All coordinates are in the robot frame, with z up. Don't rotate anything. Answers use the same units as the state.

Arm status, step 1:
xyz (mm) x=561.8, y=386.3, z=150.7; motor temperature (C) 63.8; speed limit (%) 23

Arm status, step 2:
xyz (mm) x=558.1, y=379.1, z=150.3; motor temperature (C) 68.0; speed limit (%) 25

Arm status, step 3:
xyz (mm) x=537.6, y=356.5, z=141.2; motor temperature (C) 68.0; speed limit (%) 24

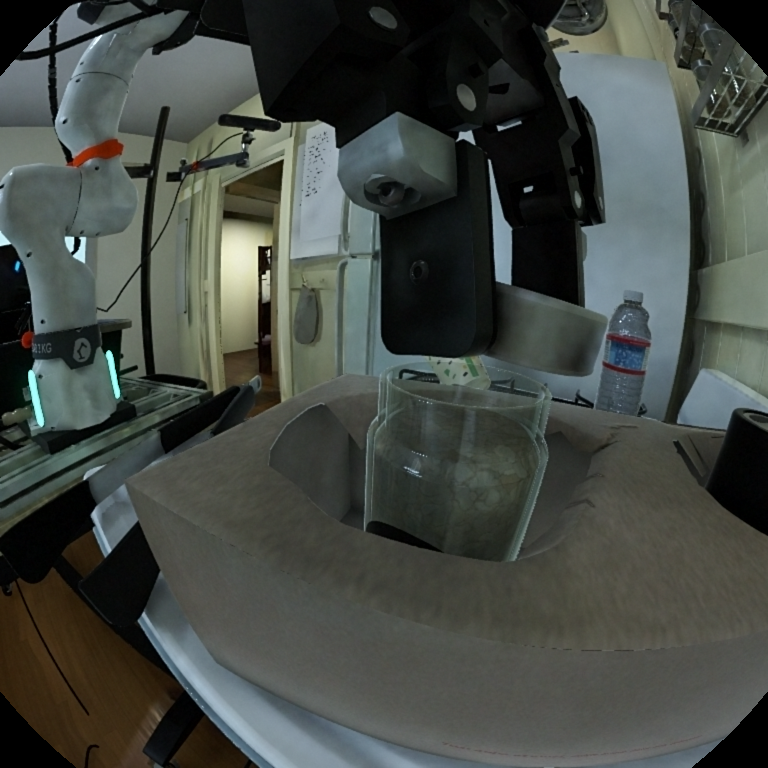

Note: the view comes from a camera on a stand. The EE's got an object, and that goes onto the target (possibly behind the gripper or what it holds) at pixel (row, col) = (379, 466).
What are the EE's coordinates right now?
x=537.6, y=356.5, z=141.2
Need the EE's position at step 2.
x=558.1, y=379.1, z=150.3
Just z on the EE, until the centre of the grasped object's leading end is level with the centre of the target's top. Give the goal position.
x=537.6, y=356.5, z=132.2
